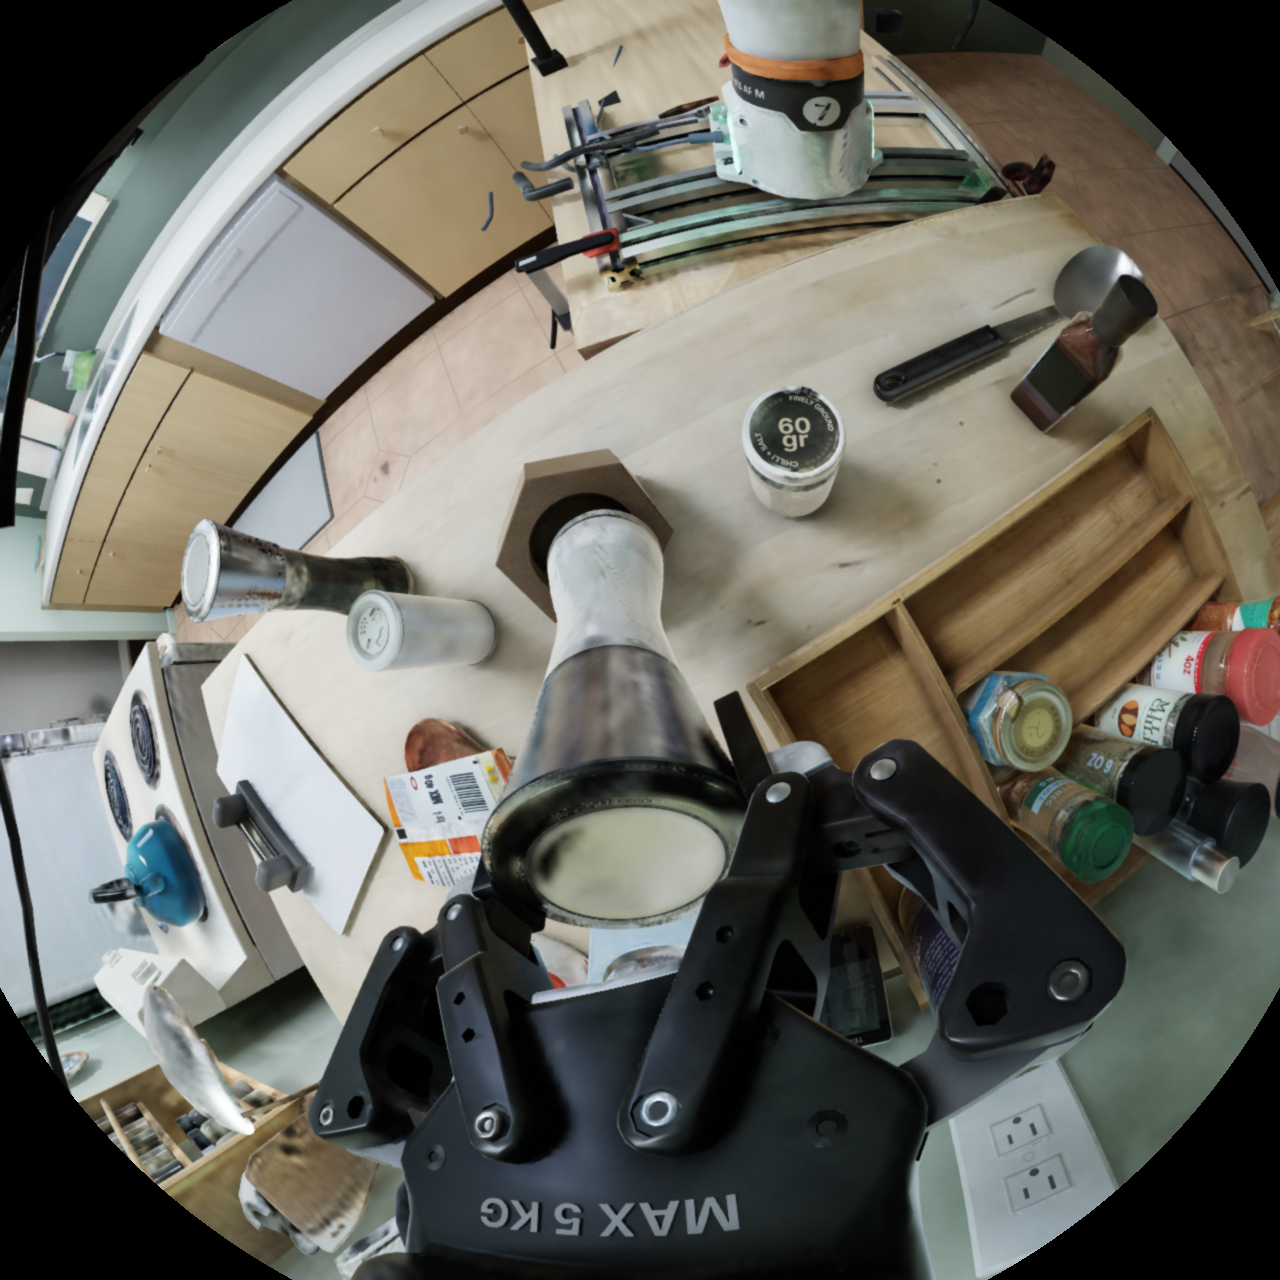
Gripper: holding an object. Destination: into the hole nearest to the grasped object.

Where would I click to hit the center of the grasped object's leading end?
x=605, y=565
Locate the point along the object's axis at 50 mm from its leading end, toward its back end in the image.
x=607, y=604
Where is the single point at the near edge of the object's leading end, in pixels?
x=586, y=511
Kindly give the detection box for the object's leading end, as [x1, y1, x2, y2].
[547, 509, 663, 617]
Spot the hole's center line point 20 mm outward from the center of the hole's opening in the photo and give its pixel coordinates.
x=590, y=561
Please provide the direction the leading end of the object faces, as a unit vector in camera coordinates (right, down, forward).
[-0.08, -0.48, 0.87]
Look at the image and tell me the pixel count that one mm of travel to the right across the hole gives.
1.8
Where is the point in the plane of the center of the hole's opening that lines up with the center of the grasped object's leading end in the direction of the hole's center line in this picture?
x=600, y=554
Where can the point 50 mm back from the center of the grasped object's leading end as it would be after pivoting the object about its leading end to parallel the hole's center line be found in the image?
x=622, y=609
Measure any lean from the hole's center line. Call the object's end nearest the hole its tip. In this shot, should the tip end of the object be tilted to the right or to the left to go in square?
It should be tilted to the left.
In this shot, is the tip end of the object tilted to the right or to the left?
It's tilted to the right.
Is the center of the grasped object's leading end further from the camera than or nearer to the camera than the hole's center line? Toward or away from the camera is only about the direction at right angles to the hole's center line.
Further
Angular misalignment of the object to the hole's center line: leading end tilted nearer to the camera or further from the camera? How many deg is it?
Further, 6 deg
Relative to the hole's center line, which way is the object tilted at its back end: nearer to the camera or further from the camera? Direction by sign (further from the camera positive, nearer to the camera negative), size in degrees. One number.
-6
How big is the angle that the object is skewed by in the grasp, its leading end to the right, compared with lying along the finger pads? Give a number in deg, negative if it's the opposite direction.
0
